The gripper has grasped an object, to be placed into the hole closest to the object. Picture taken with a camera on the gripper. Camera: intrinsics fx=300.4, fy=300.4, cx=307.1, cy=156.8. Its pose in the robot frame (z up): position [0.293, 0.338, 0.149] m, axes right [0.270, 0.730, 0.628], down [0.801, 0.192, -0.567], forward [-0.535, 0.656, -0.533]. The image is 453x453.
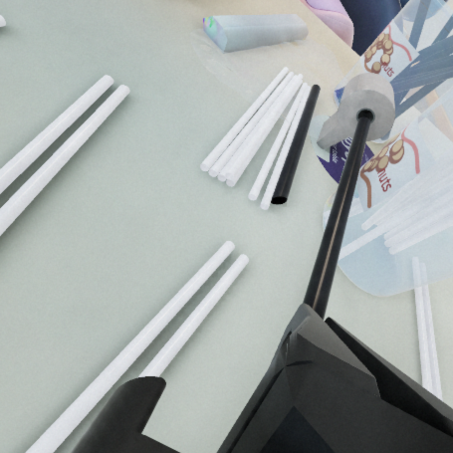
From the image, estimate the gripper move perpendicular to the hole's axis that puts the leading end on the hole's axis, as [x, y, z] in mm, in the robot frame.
[0.4, 0.5, 0.3]

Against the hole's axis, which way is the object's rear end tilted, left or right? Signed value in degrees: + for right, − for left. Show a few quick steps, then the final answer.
Leading end at (364, 122)
50 mm back along its center line: (355, 155)
If it were straight, that would be at (360, 152)
The difference has a component of 5.1 px left
At about 1.35 px/mm, that's 5.1 / 1.35 = 3.8 mm
Its rear end leans asin(3.8 / 50) = 4° that way, so its leading end points right
So: -4

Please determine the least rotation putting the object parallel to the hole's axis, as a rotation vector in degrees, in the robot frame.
[-4, -5, 0]

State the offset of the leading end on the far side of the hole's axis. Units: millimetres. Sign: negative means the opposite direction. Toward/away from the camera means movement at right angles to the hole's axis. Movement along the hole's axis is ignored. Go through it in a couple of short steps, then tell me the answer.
Leading end at (364, 122), hole at (365, 116)
Gap along the axis ≈ 12.6 mm
Pushed straight in, it lands at (364, 116)
Its miss has a component of 0.2 px to the near side
Scale that way ≈ 1.0 px/mm
Offset = 0.2 / 1.0 = 0.2 mm
So: -0.2

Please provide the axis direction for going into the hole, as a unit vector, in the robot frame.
[-0.81, 0.58, 0.00]

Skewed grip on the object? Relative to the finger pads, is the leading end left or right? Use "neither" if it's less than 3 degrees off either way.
neither

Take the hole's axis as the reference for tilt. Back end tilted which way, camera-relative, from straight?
Away from the camera.

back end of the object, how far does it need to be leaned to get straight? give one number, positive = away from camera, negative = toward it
-4°
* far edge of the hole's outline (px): (364, 123)
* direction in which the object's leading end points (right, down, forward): [0.28, -0.59, 0.76]
